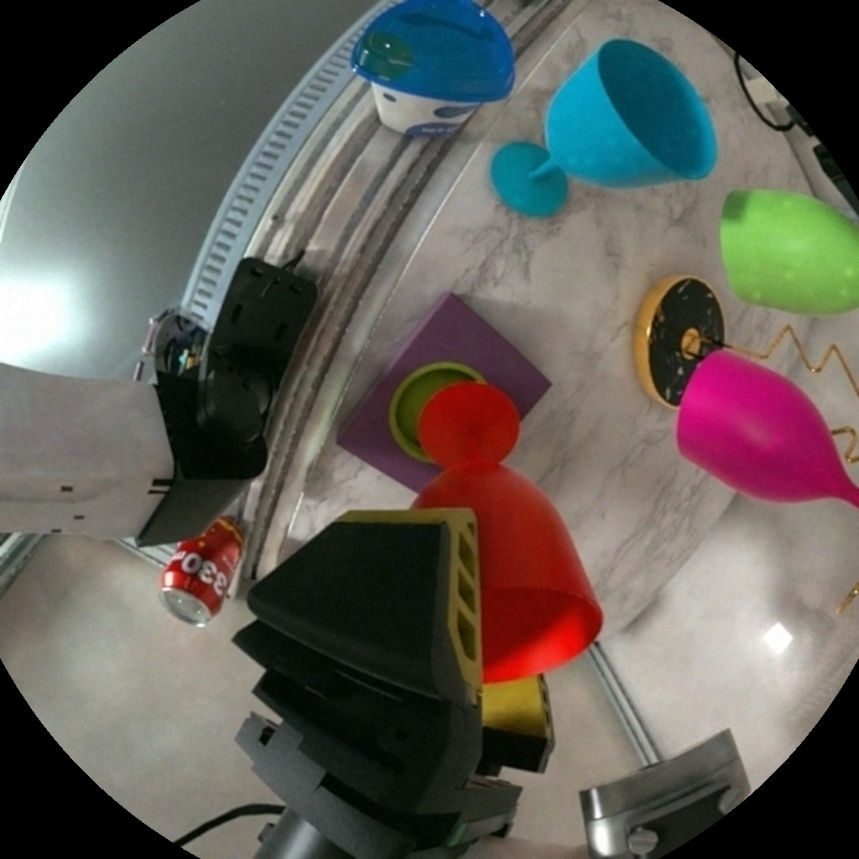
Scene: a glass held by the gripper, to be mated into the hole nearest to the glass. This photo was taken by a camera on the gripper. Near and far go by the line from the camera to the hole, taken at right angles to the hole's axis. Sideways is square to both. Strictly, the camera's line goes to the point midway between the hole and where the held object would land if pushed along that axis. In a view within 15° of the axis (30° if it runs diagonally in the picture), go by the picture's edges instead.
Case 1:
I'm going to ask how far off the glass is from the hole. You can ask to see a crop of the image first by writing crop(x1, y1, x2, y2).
crop(330, 250, 720, 640)
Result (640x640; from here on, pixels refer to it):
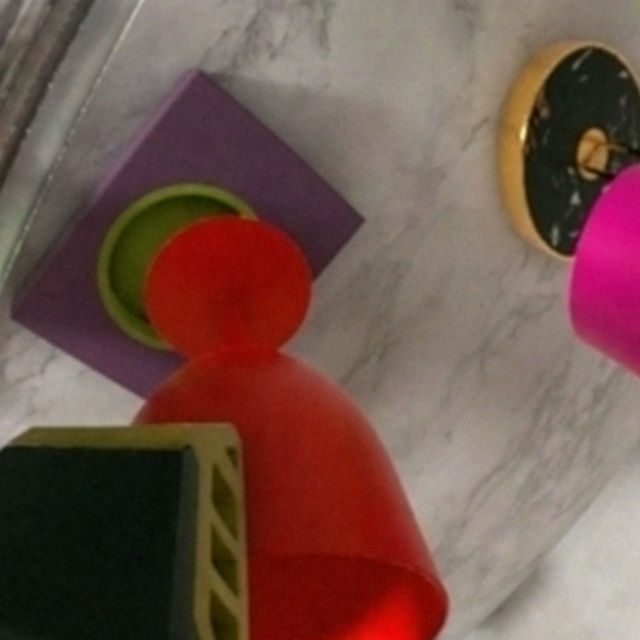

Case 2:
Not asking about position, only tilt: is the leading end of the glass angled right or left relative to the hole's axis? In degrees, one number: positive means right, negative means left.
12

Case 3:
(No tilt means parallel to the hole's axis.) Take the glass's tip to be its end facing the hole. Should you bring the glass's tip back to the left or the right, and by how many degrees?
The left, 12°

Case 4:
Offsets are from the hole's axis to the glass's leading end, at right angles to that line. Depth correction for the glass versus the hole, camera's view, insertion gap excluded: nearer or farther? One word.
nearer

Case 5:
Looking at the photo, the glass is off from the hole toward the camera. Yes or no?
No
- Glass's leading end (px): (229, 295)
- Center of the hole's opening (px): (187, 271)
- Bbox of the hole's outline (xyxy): [107, 194, 263, 342]
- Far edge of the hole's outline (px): (222, 330)
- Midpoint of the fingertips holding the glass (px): (269, 536)
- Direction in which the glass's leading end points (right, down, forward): [0.05, -0.47, 0.88]
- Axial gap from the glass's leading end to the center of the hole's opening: 27 mm
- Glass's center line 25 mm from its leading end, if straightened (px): (244, 318)
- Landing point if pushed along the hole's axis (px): (214, 273)
